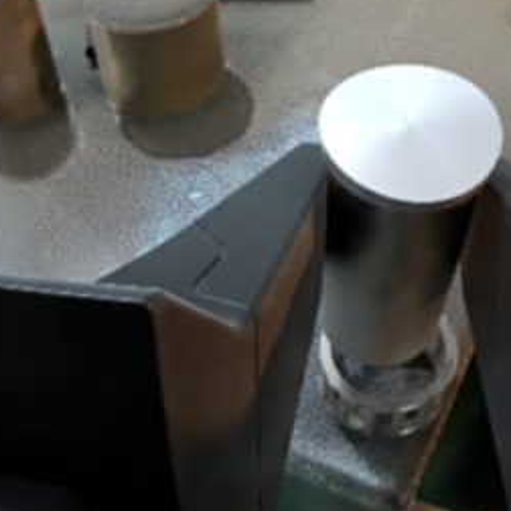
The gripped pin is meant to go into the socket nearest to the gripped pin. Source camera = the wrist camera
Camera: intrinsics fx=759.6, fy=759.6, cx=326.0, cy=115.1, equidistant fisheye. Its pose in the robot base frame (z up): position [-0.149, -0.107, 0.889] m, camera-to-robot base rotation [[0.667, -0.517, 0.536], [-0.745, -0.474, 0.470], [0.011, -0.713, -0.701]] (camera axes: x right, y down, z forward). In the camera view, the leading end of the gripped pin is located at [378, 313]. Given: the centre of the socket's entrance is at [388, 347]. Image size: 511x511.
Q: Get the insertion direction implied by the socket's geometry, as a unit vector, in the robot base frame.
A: [0.00, 0.00, -1.00]
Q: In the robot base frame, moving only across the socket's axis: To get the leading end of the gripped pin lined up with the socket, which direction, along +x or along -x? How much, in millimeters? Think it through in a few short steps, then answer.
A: Move right ≈ 2.5 mm, along [0.53, -0.85, 0.00]
Move farther from the camera ≈ -0.2 mm, along [0.85, 0.53, 0.00]
x: 2.5 × 0.53 + -0.2 × 0.85 = 1.2 mm
Answer: +x, 1.2 mm
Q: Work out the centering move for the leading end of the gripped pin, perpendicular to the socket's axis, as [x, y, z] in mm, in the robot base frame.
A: [1.2, -2.2, 0.0]
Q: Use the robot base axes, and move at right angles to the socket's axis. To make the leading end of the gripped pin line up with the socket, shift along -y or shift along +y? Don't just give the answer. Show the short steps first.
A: Move right ≈ 2.5 mm, along [0.53, -0.85, 0.00]
Move farther from the camera ≈ -0.2 mm, along [0.85, 0.53, 0.00]
y: 2.5 × -0.85 + -0.2 × 0.53 = -2.2 mm
Answer: -y
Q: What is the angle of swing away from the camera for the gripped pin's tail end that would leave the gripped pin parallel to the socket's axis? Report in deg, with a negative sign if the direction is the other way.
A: 2
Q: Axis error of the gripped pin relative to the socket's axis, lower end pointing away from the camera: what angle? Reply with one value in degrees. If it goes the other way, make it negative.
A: 2
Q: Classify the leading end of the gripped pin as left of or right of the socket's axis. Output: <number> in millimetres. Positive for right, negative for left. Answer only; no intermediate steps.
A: -2.5
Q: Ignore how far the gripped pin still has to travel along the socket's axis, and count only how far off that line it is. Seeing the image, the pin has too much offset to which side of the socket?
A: The left
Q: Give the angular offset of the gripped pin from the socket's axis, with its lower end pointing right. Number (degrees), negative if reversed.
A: -1
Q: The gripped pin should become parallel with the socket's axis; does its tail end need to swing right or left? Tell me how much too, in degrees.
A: Left, 1°
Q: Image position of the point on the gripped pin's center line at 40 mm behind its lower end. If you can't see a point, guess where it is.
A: [406, 156]
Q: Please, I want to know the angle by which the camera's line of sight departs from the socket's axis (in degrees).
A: 28°
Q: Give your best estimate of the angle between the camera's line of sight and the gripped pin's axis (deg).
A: 29°
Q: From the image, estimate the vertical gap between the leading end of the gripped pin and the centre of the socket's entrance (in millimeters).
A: 10.9 mm
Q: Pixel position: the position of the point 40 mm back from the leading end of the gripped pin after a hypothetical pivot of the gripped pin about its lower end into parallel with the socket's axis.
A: [399, 146]
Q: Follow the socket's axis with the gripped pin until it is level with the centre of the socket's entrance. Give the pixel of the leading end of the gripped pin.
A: [374, 344]
